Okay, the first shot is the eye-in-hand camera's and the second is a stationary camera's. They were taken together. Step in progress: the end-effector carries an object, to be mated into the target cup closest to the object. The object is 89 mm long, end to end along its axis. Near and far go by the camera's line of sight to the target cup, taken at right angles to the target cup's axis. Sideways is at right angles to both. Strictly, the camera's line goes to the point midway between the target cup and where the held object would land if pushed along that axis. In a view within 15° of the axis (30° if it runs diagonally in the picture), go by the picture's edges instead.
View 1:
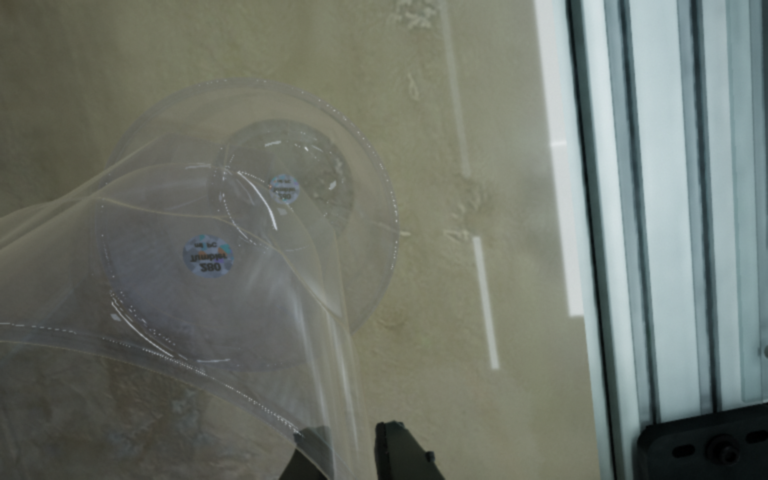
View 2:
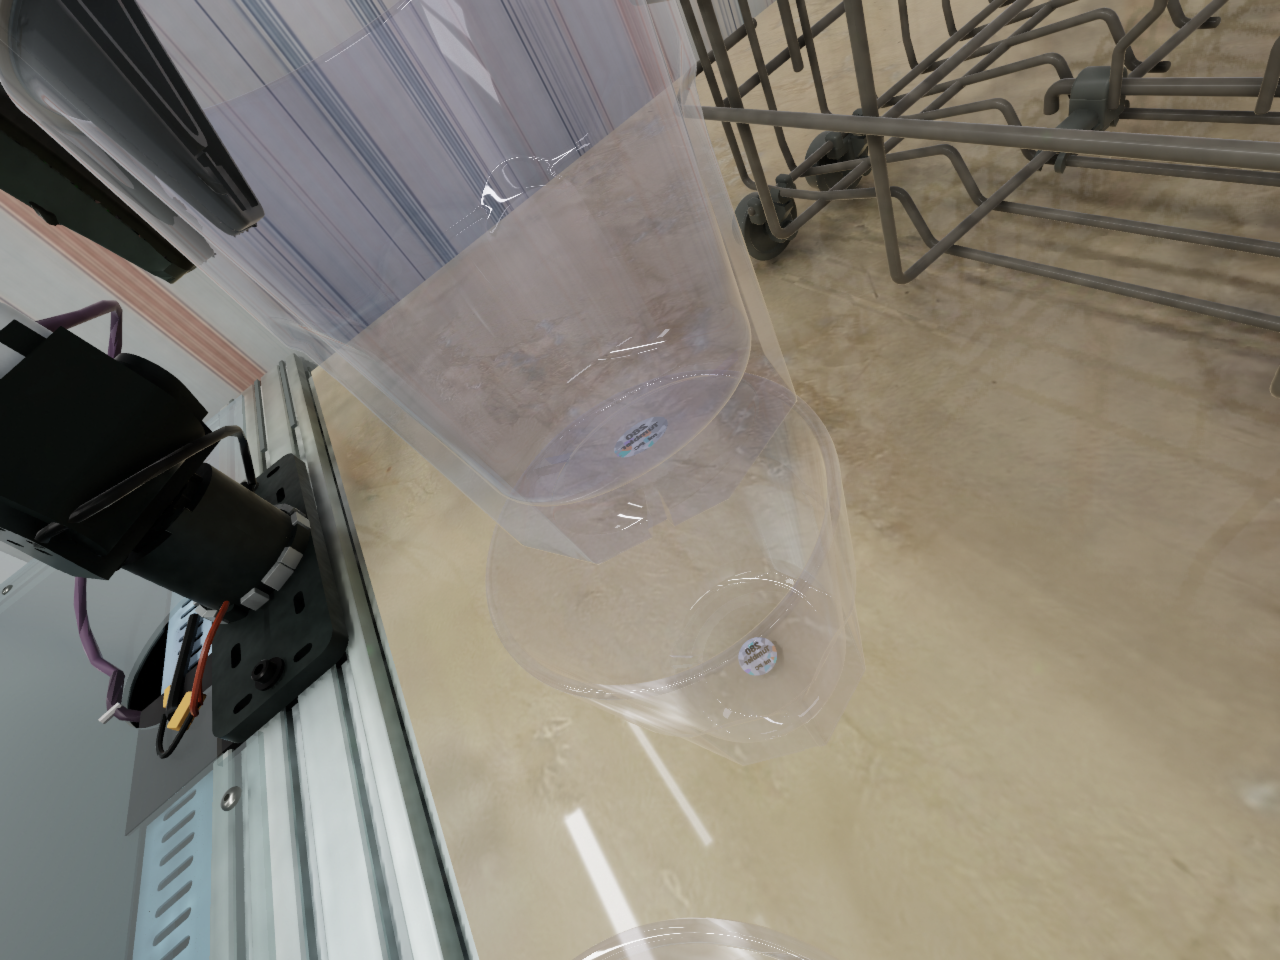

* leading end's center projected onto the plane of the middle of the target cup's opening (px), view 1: (220, 240)
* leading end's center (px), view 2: (648, 448)

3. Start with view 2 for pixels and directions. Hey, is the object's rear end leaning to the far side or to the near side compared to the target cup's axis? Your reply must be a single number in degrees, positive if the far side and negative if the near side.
+15

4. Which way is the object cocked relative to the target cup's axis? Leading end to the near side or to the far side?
near side
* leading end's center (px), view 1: (210, 250)
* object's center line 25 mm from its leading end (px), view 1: (186, 305)
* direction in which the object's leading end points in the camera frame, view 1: [-0.04, -0.46, 0.89]
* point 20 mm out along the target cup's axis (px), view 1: (234, 251)
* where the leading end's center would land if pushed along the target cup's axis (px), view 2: (669, 479)

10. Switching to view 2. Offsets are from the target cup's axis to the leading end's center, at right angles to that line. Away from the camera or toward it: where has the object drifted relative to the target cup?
Away from it

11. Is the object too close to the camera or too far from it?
Too far
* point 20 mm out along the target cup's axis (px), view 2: (599, 448)
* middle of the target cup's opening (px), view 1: (248, 233)
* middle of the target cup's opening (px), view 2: (643, 505)
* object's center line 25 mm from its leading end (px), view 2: (581, 348)

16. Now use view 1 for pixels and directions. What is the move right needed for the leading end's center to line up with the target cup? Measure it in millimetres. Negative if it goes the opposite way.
+7.9

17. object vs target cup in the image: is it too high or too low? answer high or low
low
